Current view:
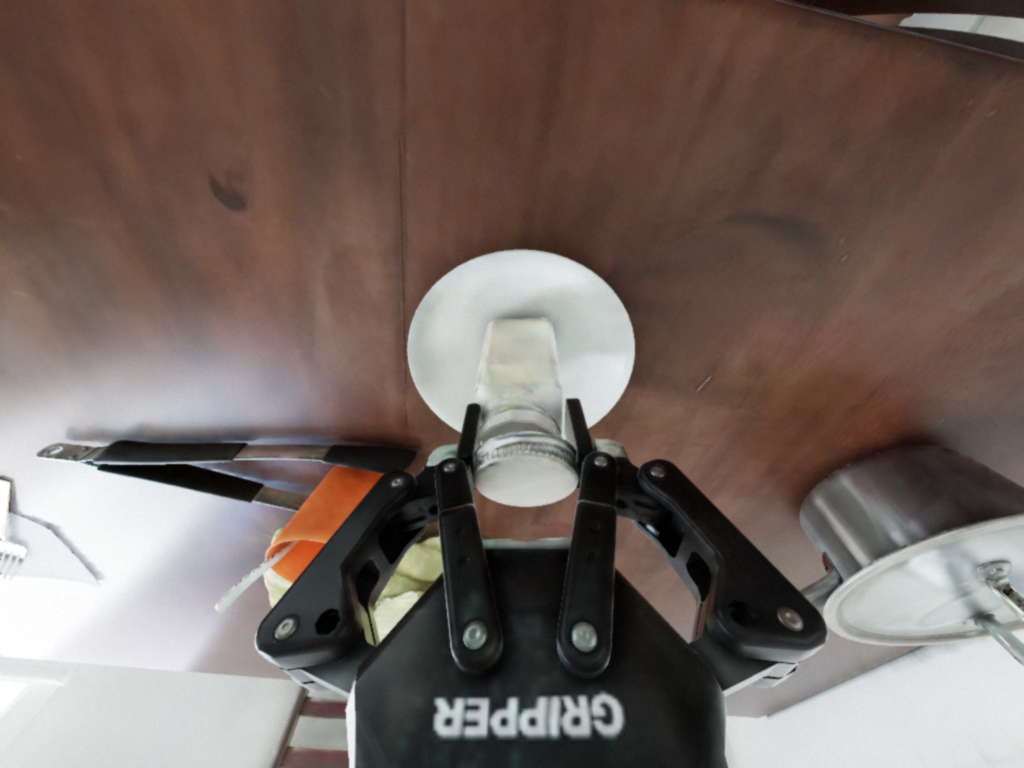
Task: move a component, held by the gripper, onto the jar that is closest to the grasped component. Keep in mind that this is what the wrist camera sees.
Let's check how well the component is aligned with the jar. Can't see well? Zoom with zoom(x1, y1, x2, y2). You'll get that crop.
zoom(410, 370, 600, 560)
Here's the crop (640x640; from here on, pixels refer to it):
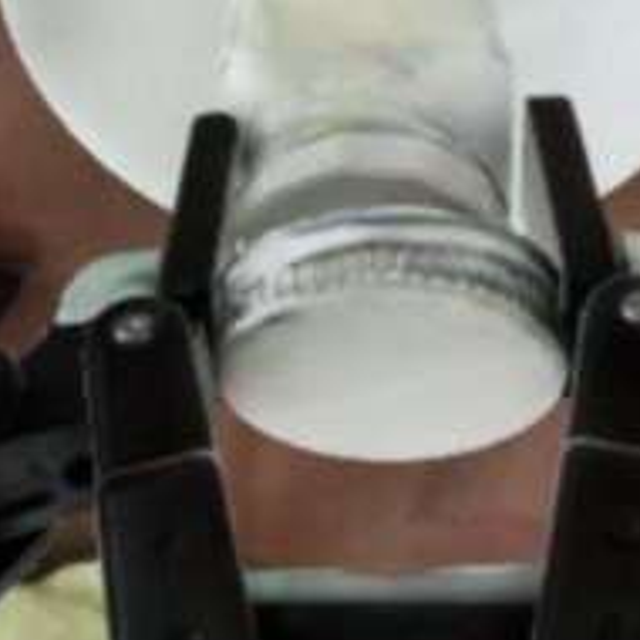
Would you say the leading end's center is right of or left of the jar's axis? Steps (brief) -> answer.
Leading end at (389, 310), jar at (368, 276)
Gap along the axis ≈ 7.3 mm
Pushed straight on, it lands at (389, 268)
Its miss has a component of 20.6 px right
Scale that way ≈ 7.63 px/mm
Offset = 20.6 / 7.63 = 2.7 mm
=> Right
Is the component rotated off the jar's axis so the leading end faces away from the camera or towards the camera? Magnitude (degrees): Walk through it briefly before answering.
If it were straight, the component would be seen about 47° from end-on
It's seen about 58° from end-on
Its back end leans 58 - 47 = 11° away from the camera, so its leading end points towards the camera
=> Towards, 11 degrees
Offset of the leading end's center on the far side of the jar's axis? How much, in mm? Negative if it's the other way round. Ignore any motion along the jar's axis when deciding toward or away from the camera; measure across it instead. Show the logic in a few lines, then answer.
Leading end at (389, 310), jar at (368, 276)
Gap along the axis ≈ 7.3 mm
Pushed straight on, it lands at (389, 268)
Its miss has a component of 8.7 px towards the camera
Scale that way ≈ 5.45 px/mm
Offset = 8.7 / 5.45 = 1.6 mm
=> -1.6
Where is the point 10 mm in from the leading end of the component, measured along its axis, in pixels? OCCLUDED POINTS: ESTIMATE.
(390, 383)
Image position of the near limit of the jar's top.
(367, 164)
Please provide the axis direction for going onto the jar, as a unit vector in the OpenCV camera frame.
[0.03, -0.56, 0.83]
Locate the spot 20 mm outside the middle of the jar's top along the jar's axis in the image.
(367, 401)
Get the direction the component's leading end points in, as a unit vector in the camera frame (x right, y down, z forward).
[0.02, -0.71, 0.71]
